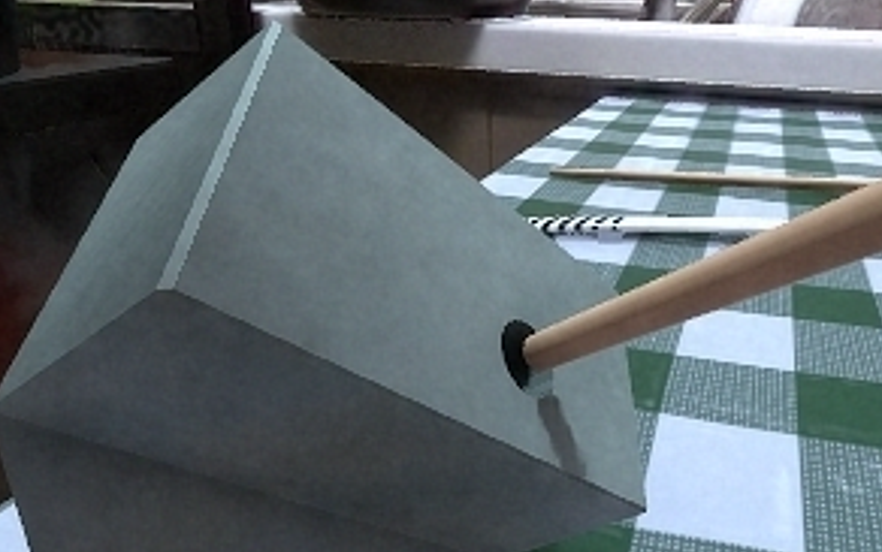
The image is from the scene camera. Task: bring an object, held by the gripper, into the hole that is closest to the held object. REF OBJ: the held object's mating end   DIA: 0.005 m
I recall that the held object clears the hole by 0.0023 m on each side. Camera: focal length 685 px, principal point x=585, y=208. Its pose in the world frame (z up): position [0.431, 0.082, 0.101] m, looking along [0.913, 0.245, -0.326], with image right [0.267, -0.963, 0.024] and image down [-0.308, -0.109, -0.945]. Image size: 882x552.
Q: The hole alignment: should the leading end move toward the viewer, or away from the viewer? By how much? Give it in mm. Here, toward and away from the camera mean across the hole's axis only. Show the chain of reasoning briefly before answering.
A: Leading end at x=532, y=355, hole at x=528, y=358
Gap along the axis ≈ 0.8 mm
Pushed straight in, it lands at x=526, y=357
Its miss has a component of 0.9 px toward the viewer
Scale that way ≈ 4.66 px/mm
Offset = 0.9 / 4.66 = 0.2 mm
Answer: away, 0.2 mm

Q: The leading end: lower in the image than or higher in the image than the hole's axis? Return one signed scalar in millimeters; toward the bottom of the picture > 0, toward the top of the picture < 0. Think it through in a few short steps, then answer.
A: Leading end at x=532, y=355, hole at x=528, y=358
Gap along the axis ≈ 0.8 mm
Pushed straight in, it lands at x=526, y=357
Its miss has a component of 1.1 px toward the top of the picture
Scale that way ≈ 8.63 px/mm
Offset = 1.1 / 8.63 = 0.1 mm
Answer: -0.1

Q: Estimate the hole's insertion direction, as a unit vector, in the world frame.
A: [0.00, 0.82, -0.57]

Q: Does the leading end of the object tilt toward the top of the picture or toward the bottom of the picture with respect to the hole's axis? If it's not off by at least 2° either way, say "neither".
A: up

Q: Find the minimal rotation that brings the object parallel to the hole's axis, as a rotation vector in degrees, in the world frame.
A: [1, 6, 9]

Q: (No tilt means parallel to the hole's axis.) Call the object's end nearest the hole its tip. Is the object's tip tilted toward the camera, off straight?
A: No.
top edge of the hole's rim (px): x=511, y=320
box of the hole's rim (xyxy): [501, 320, 553, 398]
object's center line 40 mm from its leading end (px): x=858, y=225
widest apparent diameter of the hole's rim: 82 px
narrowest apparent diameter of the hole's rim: 44 px
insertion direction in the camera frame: [-0.81, 0.45, 0.39]
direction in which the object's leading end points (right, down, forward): [-0.73, 0.39, 0.56]
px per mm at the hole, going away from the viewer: 4.6
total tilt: 11°
